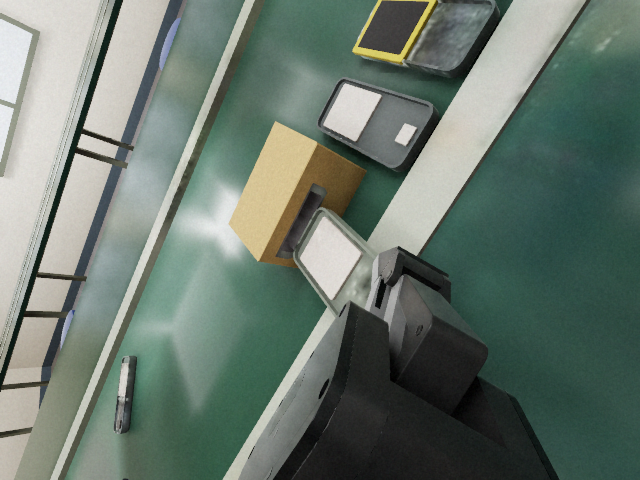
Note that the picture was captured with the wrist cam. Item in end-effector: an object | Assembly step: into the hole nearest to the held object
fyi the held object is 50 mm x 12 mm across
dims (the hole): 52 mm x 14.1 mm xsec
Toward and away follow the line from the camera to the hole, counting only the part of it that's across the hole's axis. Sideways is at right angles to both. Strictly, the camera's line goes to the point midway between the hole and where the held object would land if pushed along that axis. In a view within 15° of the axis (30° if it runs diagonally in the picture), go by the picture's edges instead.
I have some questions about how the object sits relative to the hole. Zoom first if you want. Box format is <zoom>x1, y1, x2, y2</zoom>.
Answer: <zoom>260, 130, 440, 310</zoom>
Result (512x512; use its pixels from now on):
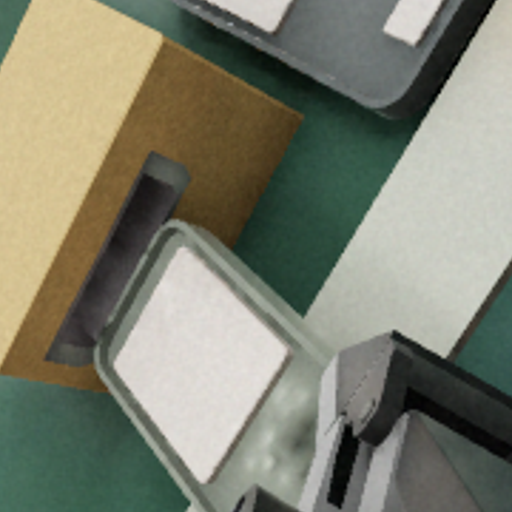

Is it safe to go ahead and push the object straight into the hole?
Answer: Not yet. Tilt the object's rear end 5 degrees toward the top of the picture, pivoting on its leading end. Turn it 2 degrees clockwise, as seen from its rear end. Shift the object 1 mm toward the top of the picture and 11 mm nearer to the camera. Then push it straight in.

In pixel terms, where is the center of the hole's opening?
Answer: (119, 265)

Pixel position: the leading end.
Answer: (141, 289)

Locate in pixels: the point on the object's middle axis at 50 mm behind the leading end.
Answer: (235, 395)

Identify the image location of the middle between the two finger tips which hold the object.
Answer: (316, 499)

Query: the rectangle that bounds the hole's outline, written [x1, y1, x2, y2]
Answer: [62, 173, 174, 346]

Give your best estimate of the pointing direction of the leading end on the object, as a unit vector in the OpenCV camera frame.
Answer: [-0.48, -0.53, 0.70]

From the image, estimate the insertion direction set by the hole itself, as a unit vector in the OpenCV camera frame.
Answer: [-0.55, -0.48, 0.69]

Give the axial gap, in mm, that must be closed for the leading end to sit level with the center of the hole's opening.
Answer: 2 mm

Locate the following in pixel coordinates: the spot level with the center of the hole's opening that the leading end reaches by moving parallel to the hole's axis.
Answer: (139, 286)

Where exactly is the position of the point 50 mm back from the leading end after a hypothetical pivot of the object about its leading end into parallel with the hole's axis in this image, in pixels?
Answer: (249, 384)
